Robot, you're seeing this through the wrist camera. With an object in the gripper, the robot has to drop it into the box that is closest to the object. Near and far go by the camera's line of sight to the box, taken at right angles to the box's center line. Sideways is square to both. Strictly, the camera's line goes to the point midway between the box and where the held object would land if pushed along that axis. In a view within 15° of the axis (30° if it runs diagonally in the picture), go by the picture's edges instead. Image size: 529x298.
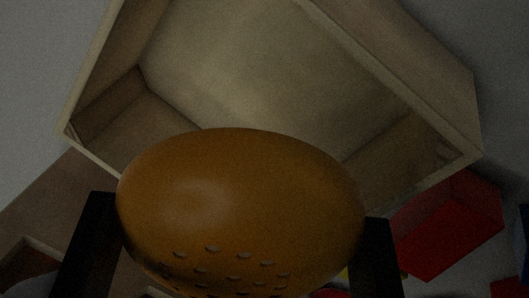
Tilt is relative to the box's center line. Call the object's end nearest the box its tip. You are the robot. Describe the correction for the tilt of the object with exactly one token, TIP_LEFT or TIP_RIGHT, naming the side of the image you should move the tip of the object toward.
TIP_RIGHT
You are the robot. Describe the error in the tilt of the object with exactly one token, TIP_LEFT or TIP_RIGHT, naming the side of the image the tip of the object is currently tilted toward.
TIP_LEFT
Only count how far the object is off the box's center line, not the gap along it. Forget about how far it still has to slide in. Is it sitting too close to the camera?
Yes
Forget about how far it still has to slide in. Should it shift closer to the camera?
No
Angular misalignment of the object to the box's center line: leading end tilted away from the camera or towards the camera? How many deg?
0°
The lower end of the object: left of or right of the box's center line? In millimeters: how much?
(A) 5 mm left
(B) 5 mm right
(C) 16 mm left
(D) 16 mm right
D
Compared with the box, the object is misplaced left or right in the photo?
Right
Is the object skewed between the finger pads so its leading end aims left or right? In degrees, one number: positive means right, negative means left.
0
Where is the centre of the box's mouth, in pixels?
[229, 141]
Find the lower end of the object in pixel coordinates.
[240, 215]
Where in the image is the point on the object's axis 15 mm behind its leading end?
[236, 260]
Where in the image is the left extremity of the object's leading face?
[117, 182]
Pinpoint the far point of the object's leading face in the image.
[206, 269]
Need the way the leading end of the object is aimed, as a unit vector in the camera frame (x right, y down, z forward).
[0.04, -0.71, 0.70]
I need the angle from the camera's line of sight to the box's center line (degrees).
43
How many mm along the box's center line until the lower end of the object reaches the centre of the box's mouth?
44 mm
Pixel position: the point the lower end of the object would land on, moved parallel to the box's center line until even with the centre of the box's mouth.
[280, 131]
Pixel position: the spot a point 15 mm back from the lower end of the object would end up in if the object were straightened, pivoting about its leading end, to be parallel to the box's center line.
[222, 254]
